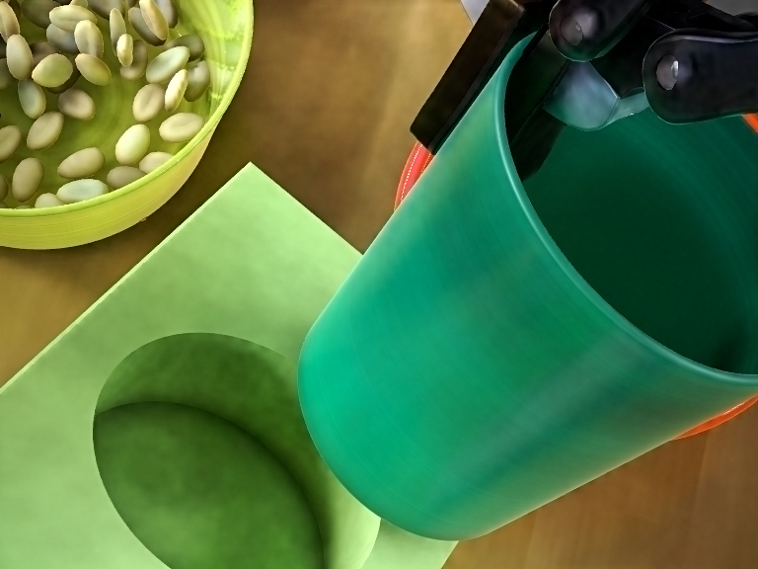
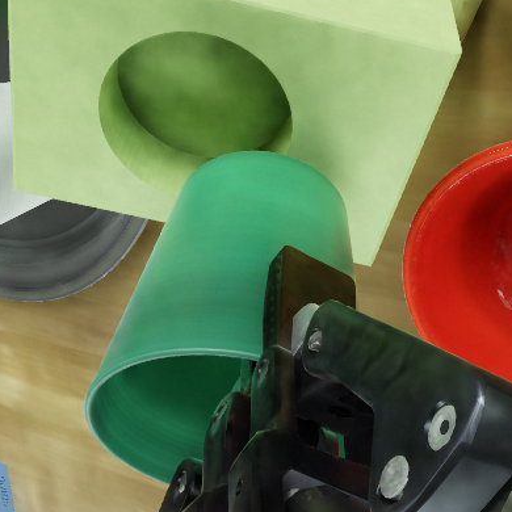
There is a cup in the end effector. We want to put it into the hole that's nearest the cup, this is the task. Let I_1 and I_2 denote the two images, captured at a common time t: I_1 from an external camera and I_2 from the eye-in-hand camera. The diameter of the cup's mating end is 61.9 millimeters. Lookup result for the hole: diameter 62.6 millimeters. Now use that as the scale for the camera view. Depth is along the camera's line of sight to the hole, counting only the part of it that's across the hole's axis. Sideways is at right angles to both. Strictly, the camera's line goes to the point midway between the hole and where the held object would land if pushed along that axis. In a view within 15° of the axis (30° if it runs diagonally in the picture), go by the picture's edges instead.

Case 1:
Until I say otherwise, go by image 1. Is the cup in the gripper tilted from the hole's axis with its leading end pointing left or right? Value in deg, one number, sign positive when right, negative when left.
-5

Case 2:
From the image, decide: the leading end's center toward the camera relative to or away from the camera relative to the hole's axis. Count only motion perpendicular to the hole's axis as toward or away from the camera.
Away

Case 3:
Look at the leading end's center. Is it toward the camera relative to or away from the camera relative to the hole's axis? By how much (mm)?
28 mm away
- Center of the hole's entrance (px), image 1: [242, 462]
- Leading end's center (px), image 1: [410, 420]
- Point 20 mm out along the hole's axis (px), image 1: [286, 407]
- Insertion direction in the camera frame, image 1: [-0.47, 0.59, 0.66]
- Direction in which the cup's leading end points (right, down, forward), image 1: [-0.54, 0.53, 0.66]
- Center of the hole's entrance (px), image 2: [195, 123]
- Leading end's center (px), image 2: [262, 213]
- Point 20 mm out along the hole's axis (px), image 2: [185, 159]
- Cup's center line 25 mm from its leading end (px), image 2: [253, 269]
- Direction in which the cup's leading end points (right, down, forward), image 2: [0.10, -0.74, 0.66]
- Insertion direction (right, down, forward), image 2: [0.08, -0.68, 0.73]
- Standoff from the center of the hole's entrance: 12 mm
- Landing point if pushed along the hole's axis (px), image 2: [265, 191]
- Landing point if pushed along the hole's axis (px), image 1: [382, 450]
